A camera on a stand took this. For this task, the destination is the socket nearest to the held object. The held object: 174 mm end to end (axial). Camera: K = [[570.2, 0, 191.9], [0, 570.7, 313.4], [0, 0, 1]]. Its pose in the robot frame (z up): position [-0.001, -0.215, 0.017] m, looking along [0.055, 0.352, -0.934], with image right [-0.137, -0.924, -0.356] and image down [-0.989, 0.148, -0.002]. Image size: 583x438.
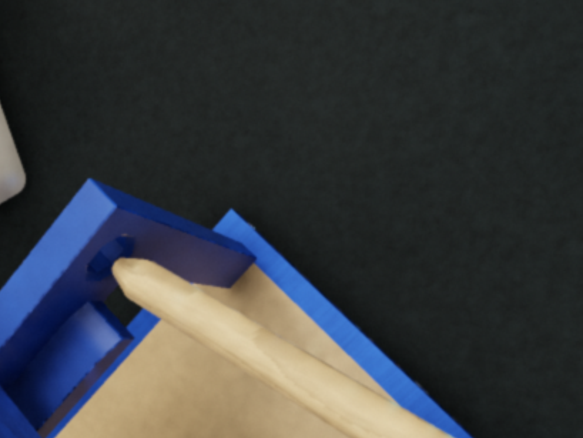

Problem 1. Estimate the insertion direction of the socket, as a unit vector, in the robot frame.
[0.80, 0.60, 0.01]

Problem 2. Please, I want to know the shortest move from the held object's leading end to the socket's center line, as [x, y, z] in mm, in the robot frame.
[0.0, 0.0, 0.3]

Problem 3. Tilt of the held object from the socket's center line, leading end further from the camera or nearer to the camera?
further

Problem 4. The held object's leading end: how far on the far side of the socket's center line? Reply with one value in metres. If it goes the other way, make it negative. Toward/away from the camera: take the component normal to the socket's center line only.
0.0003

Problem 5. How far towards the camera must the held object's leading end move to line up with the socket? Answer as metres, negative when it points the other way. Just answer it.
0.0003

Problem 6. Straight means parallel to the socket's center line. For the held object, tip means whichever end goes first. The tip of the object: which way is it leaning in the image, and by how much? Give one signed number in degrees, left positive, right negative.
13°

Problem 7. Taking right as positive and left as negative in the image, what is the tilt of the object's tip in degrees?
-13°

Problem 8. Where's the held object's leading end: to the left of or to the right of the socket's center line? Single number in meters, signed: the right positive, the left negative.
0.0000

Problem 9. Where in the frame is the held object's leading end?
(117, 265)

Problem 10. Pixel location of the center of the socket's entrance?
(110, 258)

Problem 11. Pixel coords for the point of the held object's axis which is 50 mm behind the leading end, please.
(346, 404)

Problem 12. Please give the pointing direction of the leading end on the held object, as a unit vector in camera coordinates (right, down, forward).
[-0.79, -0.48, 0.39]

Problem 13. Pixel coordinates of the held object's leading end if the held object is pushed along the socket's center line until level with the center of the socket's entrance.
(110, 258)

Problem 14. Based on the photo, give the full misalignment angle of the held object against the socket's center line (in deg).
16°
